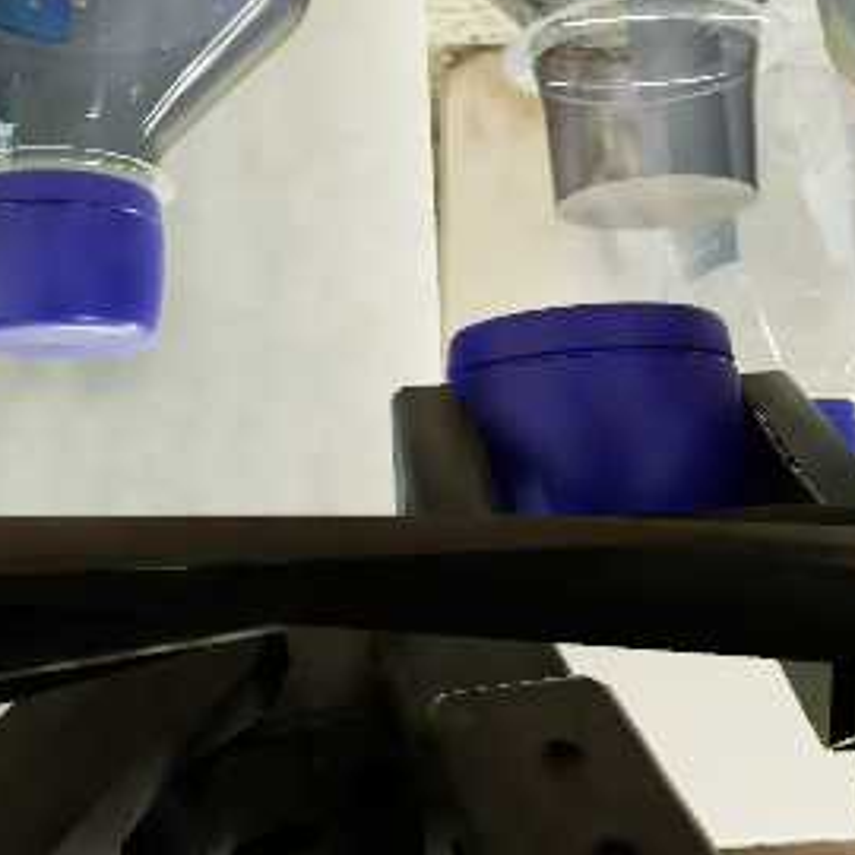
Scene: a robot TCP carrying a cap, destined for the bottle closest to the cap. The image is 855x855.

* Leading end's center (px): (585, 329)
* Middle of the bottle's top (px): (655, 205)
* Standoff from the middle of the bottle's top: 16.5 mm
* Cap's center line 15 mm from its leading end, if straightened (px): (594, 472)
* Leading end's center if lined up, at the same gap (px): (666, 346)
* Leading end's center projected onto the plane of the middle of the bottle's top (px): (575, 180)
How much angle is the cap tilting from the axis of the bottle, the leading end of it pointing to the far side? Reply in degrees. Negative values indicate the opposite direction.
-1
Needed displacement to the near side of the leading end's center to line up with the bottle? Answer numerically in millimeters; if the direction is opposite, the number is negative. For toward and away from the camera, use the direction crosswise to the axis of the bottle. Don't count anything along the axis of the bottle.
-12.5
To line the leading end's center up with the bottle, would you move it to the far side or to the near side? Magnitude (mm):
Far side, 12.5 mm
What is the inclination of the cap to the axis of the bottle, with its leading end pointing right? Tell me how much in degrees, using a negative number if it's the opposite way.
-1
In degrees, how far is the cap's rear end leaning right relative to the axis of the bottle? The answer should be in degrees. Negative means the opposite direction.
1
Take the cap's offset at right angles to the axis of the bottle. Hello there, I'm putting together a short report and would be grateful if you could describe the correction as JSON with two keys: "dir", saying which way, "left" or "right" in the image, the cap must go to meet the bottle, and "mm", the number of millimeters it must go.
{"dir": "right", "mm": 8.5}
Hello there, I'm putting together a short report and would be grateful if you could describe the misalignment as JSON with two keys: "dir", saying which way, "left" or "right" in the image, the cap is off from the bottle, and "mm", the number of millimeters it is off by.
{"dir": "left", "mm": 8.5}
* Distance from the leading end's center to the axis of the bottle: 15.1 mm
